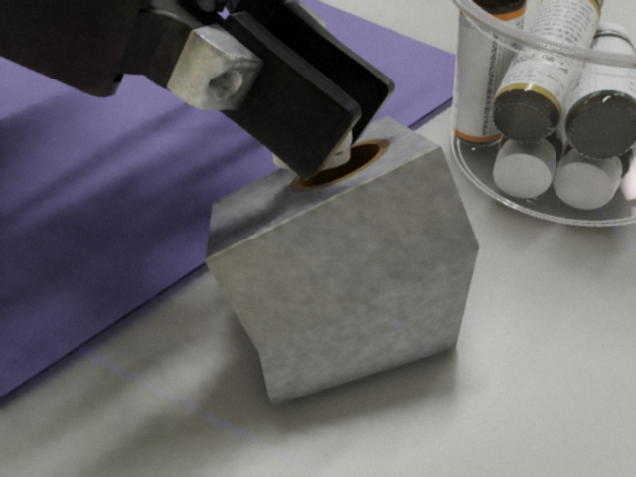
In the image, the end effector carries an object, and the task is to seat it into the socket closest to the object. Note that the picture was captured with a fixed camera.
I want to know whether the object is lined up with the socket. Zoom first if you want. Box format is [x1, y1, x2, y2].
[240, 90, 420, 270]
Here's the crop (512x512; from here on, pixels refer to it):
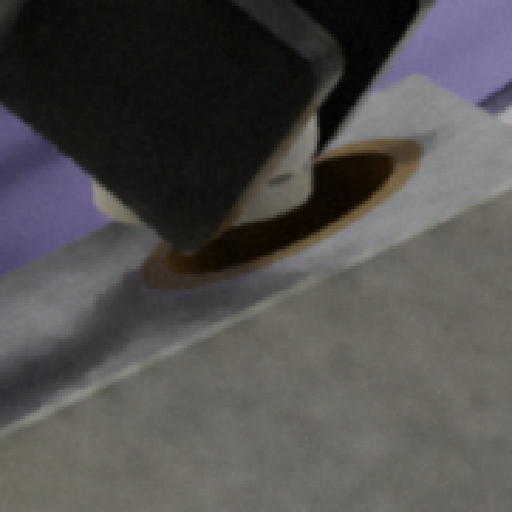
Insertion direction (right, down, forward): [0.42, 0.83, 0.36]
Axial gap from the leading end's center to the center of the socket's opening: 5 mm

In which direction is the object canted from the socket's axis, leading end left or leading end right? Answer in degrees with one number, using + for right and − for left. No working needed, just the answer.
-21.3
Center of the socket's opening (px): x=279, y=211

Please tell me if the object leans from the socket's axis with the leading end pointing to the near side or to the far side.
Far side

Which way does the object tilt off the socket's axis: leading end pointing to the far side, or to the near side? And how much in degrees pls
Far side, 3.8°
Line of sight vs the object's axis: 73.1°
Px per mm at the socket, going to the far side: 2.8

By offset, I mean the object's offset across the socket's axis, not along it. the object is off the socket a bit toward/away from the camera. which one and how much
toward, 3 mm

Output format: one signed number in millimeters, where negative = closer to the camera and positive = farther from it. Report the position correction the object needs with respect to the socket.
3
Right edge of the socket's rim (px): x=392, y=156

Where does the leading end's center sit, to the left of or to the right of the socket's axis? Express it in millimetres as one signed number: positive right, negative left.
-6

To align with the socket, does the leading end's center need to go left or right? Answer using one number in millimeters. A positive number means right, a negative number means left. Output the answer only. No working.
6
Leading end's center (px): x=203, y=195
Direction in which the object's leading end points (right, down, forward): [0.05, 0.91, 0.42]
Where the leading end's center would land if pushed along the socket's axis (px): x=227, y=245
